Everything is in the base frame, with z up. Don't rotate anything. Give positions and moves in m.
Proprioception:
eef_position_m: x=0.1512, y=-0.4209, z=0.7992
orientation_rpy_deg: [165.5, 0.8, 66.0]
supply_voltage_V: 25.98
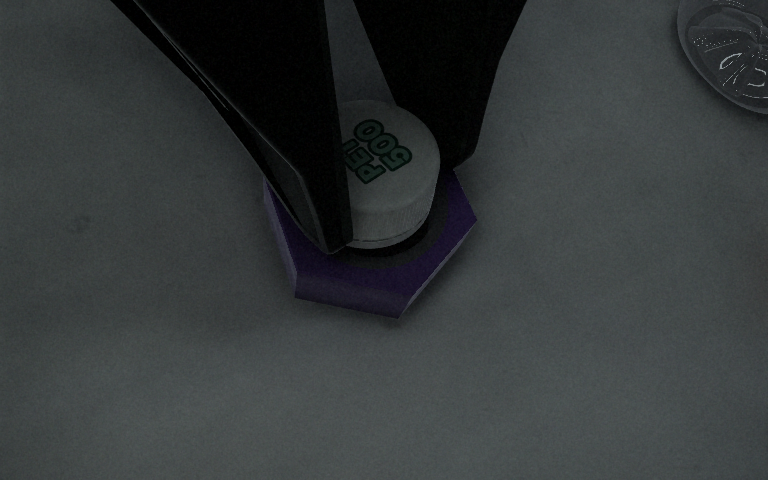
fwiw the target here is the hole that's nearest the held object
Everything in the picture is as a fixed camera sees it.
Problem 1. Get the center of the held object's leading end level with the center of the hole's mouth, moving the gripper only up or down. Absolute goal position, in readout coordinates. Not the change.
x=0.1512, y=-0.4209, z=0.7955
